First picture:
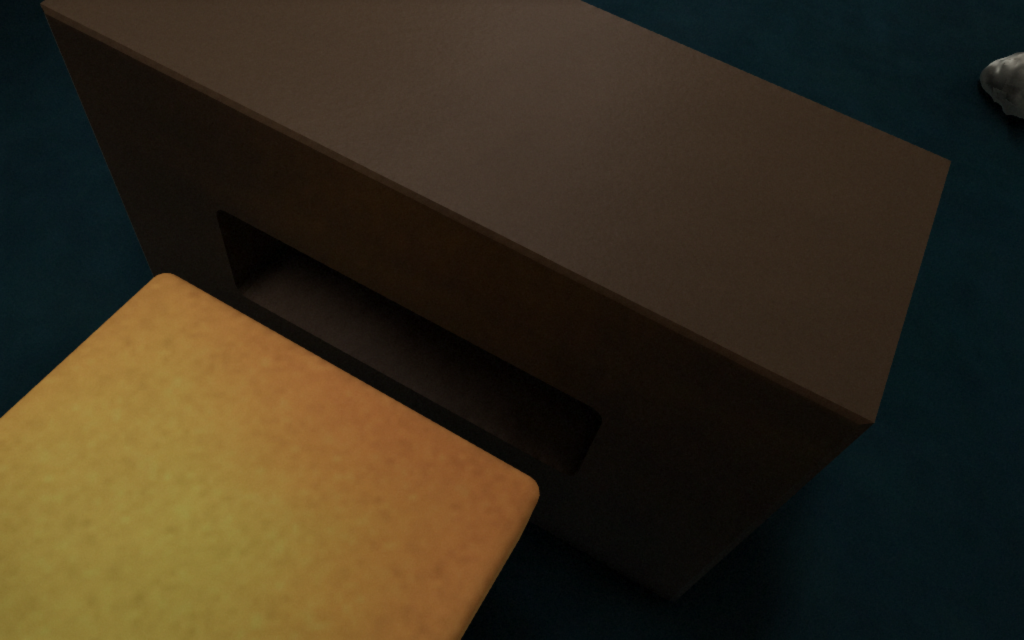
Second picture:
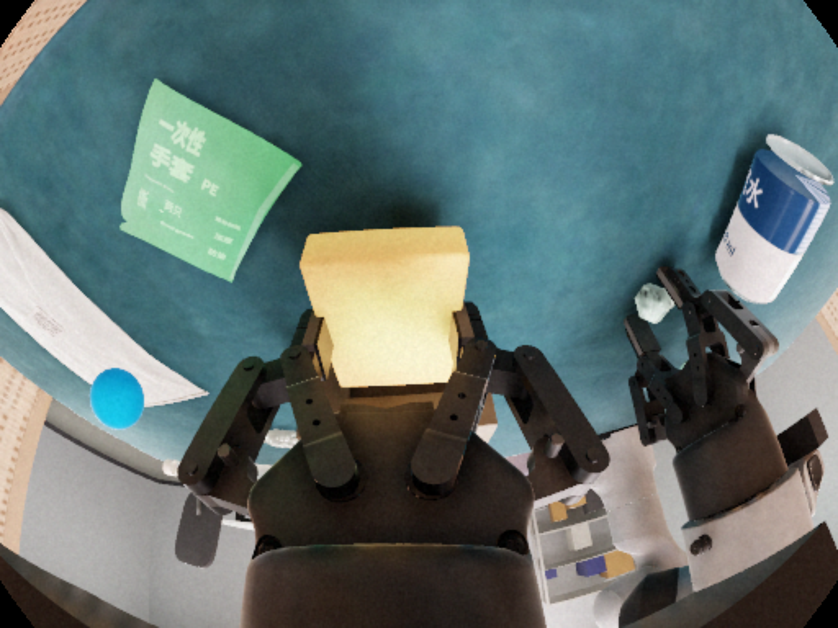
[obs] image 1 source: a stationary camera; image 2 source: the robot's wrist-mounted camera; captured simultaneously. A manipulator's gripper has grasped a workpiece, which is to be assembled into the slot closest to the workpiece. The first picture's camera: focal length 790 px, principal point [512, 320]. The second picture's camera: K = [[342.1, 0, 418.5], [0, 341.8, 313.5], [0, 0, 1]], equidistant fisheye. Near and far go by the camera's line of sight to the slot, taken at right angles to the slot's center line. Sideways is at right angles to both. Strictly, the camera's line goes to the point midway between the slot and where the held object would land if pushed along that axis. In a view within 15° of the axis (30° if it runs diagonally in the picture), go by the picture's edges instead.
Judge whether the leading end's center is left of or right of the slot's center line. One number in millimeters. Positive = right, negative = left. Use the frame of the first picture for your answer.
-1

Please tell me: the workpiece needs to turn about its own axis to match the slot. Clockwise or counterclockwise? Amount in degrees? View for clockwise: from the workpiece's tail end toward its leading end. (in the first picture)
counterclockwise, 1°

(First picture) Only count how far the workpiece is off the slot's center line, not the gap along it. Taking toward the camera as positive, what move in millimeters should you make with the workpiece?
-2 mm

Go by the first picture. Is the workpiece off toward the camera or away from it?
toward

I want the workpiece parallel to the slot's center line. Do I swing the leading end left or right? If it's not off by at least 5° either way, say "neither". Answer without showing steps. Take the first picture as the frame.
neither
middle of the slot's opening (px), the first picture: [398, 346]
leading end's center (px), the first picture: [348, 398]
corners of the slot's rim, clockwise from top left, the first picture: [213, 205], [605, 414], [574, 479], [237, 292]
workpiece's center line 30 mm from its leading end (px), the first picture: [220, 563]
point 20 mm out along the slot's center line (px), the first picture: [328, 438]
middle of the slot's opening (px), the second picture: [395, 378]
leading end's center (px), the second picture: [394, 371]
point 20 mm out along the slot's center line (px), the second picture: [393, 363]
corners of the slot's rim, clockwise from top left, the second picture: [341, 366], [447, 359], [452, 391], [340, 398]
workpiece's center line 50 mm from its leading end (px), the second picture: [388, 321]
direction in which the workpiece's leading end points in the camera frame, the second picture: [0.01, 0.64, 0.77]
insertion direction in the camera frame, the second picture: [0.00, 0.64, 0.77]
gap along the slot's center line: 14 mm
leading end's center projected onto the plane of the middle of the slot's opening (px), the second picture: [396, 382]
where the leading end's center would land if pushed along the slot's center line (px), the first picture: [396, 337]
